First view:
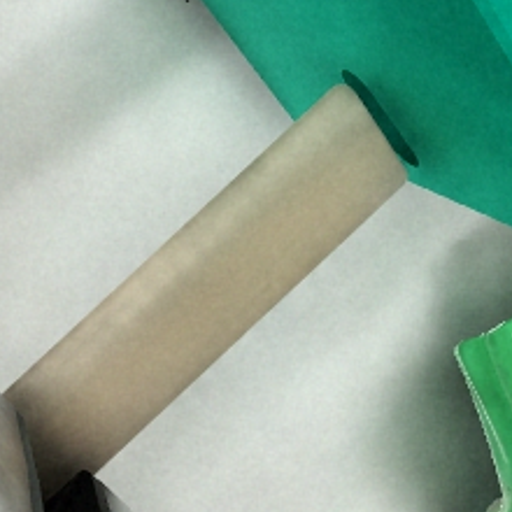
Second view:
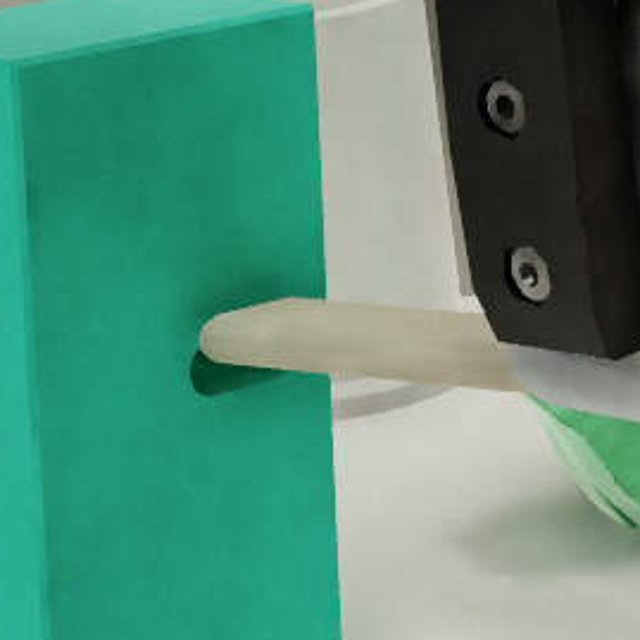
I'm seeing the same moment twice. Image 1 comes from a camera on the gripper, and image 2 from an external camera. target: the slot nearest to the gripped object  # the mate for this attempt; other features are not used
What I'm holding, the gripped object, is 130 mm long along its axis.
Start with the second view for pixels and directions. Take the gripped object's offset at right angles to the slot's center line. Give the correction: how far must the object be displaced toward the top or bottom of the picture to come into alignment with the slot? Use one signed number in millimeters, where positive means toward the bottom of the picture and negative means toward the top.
+3 mm

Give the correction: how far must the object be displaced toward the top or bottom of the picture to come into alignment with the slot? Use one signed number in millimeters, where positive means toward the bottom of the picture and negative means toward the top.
+3 mm

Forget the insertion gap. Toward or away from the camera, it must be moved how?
Away from the camera

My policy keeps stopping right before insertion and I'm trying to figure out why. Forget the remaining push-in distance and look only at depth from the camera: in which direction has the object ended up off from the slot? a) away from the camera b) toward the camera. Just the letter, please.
b

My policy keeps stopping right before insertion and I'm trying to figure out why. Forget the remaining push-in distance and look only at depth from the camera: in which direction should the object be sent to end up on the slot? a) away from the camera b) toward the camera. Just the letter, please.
a

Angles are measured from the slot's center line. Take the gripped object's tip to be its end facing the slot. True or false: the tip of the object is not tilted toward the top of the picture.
True

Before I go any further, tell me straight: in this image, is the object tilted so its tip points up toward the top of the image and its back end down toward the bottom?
No

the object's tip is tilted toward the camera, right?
no
